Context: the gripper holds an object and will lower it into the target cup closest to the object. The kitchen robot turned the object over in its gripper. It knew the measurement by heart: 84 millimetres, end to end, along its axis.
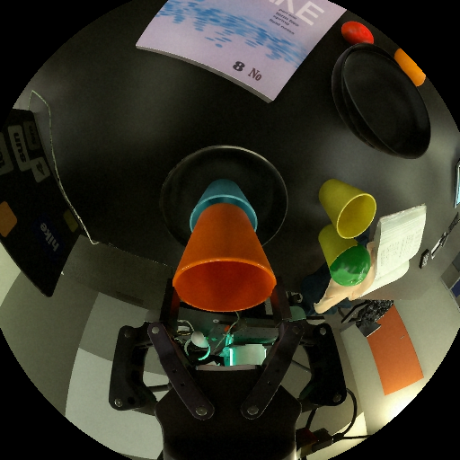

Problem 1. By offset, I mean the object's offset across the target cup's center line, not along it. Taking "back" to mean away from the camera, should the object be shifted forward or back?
back
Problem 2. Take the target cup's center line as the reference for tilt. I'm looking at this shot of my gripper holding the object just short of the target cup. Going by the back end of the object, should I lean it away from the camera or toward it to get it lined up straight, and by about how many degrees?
Toward the camera, 3°
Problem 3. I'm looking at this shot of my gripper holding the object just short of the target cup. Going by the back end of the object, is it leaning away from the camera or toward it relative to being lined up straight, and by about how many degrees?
Away from the camera, 3°
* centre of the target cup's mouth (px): (223, 226)
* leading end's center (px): (223, 223)
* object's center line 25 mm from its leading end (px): (223, 239)
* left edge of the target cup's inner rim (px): (191, 226)
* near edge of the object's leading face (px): (223, 201)
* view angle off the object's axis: 38°
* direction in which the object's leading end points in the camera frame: [-0.04, -0.64, 0.77]
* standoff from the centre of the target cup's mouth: 0.0061 m
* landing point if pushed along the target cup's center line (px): (223, 220)
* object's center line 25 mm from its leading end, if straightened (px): (223, 238)
